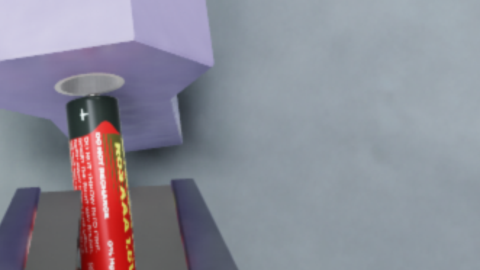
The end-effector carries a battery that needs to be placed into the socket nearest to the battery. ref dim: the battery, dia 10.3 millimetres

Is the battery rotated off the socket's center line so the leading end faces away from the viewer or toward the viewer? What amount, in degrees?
Toward, 4.9°
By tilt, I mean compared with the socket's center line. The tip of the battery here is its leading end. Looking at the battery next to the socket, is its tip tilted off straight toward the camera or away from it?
Its tip is tilted off toward the camera.
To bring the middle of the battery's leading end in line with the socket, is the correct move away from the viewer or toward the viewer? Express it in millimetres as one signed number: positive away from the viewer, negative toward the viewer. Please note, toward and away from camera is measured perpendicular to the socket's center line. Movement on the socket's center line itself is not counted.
+0.4
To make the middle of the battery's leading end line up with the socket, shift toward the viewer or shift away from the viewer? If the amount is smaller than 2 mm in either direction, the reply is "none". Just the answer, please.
none
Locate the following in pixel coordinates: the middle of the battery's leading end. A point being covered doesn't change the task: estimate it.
(91, 95)
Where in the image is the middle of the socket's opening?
(89, 84)
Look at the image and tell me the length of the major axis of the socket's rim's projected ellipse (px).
59 px
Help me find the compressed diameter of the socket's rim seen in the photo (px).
18 px
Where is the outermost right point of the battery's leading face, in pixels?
(117, 93)
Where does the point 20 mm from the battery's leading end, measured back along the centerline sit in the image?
(101, 199)
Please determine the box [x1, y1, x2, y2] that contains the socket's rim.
[59, 75, 118, 94]
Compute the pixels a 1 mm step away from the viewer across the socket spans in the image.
1.6
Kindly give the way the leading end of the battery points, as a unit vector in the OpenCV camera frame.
[-0.10, -0.97, 0.24]
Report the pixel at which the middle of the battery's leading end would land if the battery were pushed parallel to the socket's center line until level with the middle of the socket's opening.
(90, 84)
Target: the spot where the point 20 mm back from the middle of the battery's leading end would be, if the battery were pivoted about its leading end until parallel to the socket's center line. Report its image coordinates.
(100, 197)
